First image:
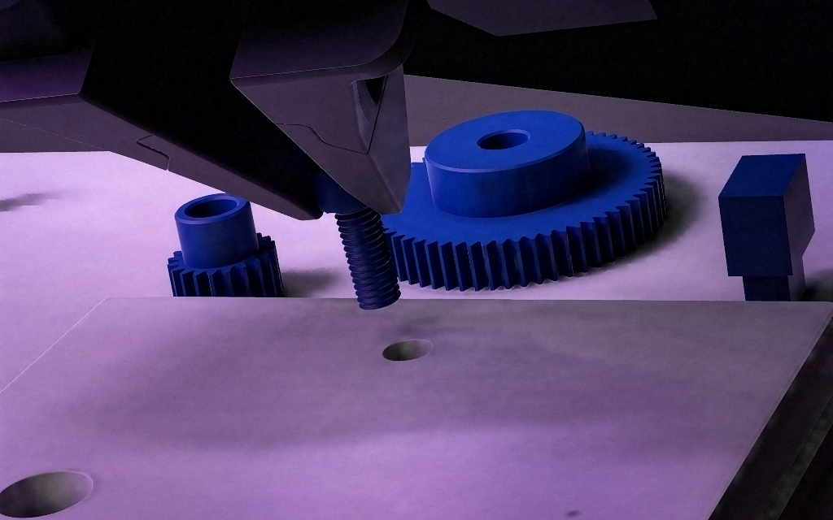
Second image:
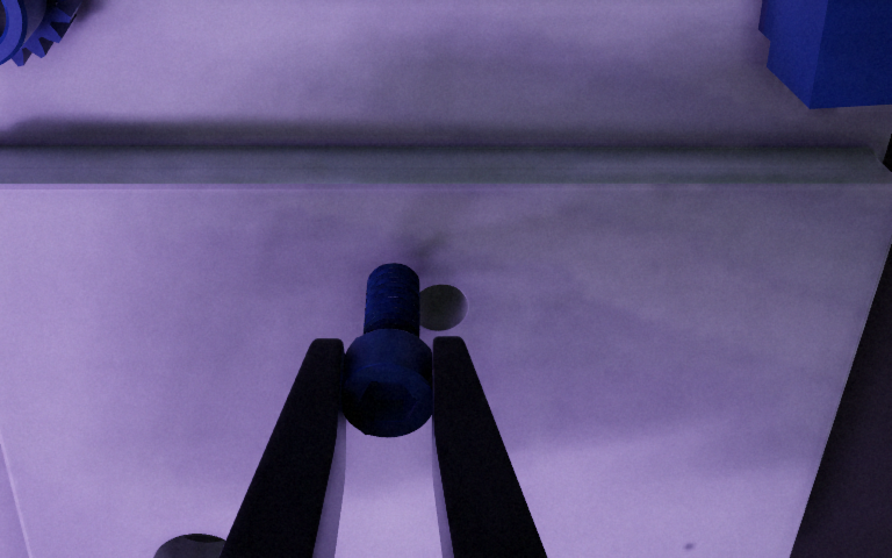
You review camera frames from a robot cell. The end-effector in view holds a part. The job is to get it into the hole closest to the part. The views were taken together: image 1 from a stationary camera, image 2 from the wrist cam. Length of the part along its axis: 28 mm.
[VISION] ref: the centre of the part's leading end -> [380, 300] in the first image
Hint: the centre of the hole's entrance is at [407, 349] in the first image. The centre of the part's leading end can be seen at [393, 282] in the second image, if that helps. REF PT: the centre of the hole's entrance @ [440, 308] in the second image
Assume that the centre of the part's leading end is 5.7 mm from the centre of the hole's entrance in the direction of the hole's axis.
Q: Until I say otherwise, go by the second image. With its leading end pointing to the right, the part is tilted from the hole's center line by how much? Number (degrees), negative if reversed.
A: 4
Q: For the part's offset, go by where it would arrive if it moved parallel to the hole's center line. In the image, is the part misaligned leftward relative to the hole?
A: Yes
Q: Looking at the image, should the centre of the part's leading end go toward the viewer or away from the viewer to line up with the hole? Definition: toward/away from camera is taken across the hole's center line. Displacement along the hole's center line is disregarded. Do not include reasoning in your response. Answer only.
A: Away
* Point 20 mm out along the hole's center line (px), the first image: [389, 248]
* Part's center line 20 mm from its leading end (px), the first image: [353, 200]
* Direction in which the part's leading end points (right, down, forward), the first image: [0.23, 0.91, 0.34]
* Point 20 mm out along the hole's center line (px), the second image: [451, 384]
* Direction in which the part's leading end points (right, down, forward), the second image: [-0.01, -0.54, 0.84]
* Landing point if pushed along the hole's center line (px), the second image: [391, 263]
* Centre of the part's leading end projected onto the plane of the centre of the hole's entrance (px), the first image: [385, 328]
